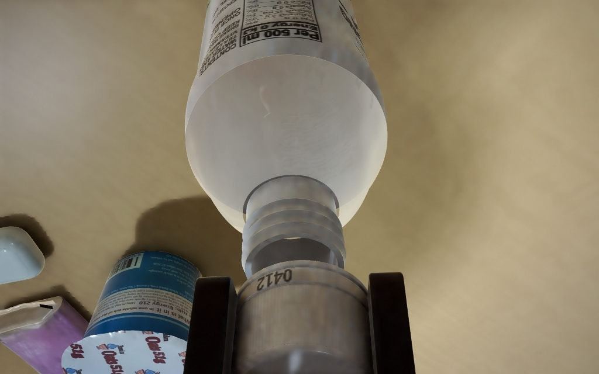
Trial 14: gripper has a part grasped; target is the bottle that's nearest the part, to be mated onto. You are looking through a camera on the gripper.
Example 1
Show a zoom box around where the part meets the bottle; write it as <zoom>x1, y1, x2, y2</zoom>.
<zoom>220, 144, 450, 374</zoom>
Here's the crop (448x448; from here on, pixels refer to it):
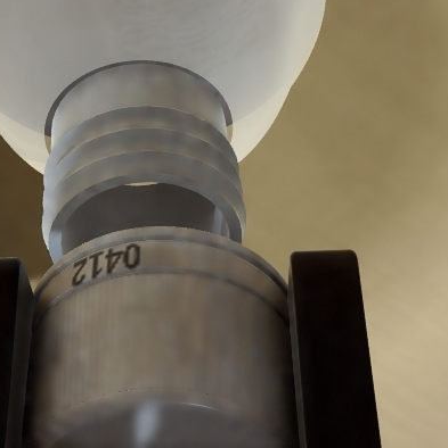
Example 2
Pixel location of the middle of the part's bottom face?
(163, 325)
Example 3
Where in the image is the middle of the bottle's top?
(145, 242)
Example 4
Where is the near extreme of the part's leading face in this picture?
(157, 224)
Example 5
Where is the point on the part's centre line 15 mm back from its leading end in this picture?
(161, 427)
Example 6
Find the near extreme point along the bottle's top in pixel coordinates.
(140, 172)
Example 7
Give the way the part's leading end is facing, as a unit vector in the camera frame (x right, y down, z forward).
[0.02, -0.57, 0.82]
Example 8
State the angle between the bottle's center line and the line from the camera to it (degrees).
48 degrees
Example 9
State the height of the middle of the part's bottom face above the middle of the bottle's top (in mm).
13.3 mm
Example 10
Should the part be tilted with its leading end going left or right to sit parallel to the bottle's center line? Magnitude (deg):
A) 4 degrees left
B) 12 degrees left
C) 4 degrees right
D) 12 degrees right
A
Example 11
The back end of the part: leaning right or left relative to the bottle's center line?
Left
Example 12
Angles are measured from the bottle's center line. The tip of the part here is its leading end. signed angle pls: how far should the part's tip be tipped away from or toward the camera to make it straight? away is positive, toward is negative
-5°
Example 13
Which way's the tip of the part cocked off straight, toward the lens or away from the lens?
Away
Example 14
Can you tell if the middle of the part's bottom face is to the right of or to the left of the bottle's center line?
Right
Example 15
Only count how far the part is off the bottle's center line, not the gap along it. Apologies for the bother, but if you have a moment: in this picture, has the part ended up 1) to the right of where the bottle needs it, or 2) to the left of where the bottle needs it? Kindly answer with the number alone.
1
